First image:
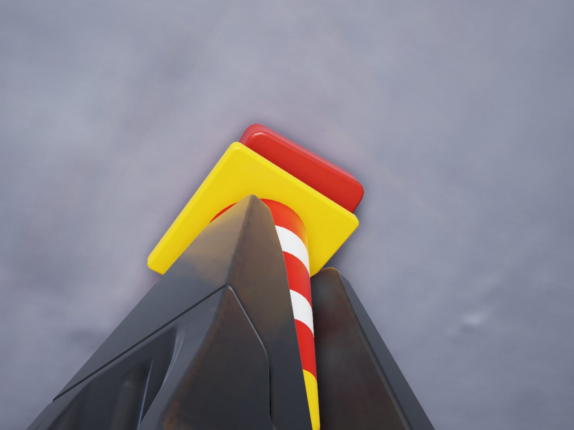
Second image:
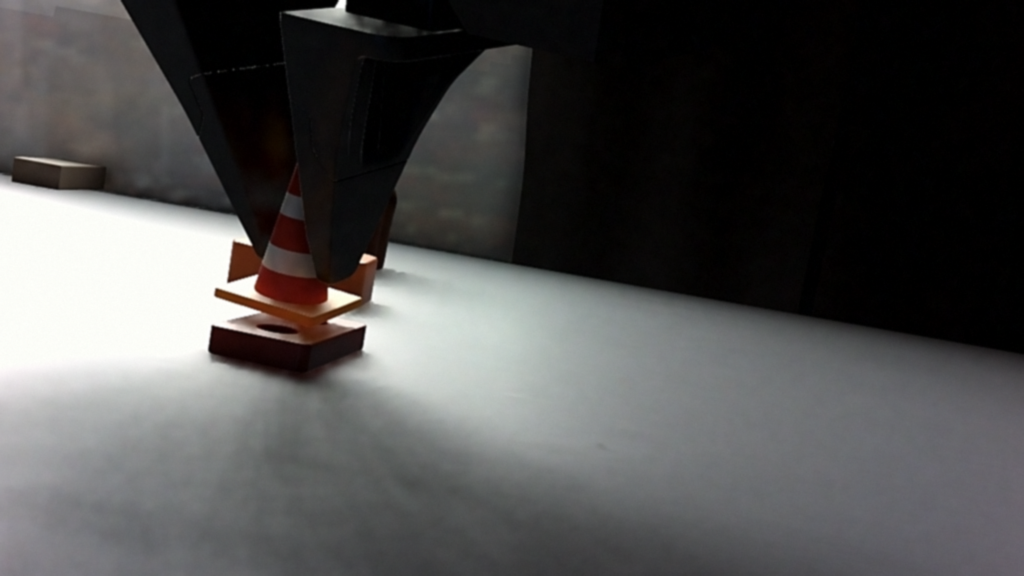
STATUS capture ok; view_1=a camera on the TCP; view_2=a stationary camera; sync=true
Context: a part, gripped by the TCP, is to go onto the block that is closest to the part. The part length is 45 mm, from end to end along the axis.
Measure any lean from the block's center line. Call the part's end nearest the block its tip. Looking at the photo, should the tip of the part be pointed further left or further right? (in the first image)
It should be pointed further left.

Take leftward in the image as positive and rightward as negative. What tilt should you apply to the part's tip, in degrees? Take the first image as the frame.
2°

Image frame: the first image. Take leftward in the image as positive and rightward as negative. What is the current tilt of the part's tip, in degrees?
-2°

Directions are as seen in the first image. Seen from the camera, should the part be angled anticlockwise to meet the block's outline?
Yes

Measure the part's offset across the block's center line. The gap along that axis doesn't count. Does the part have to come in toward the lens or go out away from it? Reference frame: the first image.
out

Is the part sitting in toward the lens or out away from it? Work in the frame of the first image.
in

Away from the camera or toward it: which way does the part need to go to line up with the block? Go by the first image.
away

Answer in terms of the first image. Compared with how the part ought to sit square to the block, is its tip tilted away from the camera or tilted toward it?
Toward it

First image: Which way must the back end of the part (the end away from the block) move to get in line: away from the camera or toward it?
Toward it

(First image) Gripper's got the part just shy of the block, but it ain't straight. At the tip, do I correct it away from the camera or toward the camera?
Away
